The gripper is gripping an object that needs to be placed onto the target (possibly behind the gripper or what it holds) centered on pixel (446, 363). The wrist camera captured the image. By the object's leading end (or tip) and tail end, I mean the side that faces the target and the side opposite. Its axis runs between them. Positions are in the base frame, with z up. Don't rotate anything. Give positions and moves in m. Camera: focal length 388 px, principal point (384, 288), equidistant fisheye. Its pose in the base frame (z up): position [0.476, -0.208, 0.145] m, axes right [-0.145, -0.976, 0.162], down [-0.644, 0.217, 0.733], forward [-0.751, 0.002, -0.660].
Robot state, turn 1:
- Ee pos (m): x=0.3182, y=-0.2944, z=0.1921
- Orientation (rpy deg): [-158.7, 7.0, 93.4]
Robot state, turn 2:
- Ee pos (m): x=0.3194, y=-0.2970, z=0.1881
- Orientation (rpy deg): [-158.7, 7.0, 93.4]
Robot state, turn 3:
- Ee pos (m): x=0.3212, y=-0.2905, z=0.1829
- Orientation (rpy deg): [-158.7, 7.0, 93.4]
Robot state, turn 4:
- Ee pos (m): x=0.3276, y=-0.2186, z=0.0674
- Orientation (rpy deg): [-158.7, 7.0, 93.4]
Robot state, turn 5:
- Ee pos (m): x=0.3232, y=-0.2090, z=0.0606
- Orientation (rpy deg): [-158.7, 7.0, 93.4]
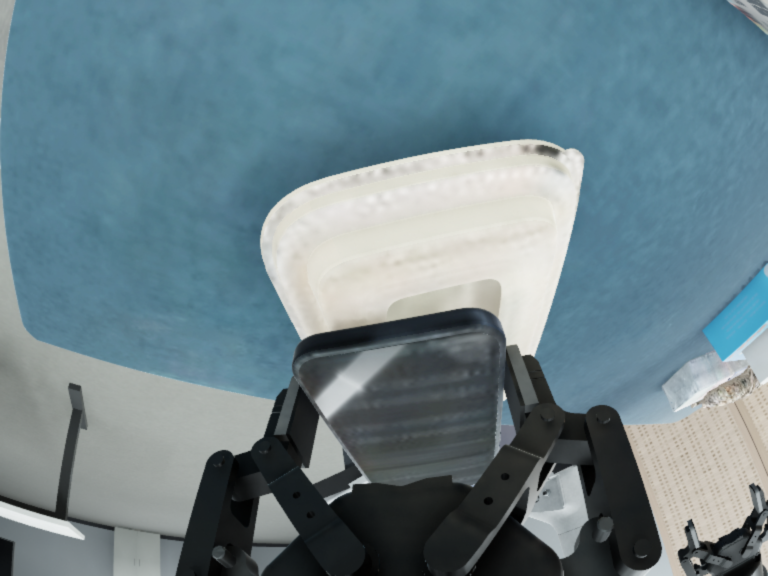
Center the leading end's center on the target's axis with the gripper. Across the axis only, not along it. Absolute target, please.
x=0.3547, y=-0.2282, z=0.0606

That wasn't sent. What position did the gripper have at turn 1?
x=0.3182, y=-0.2944, z=0.1921
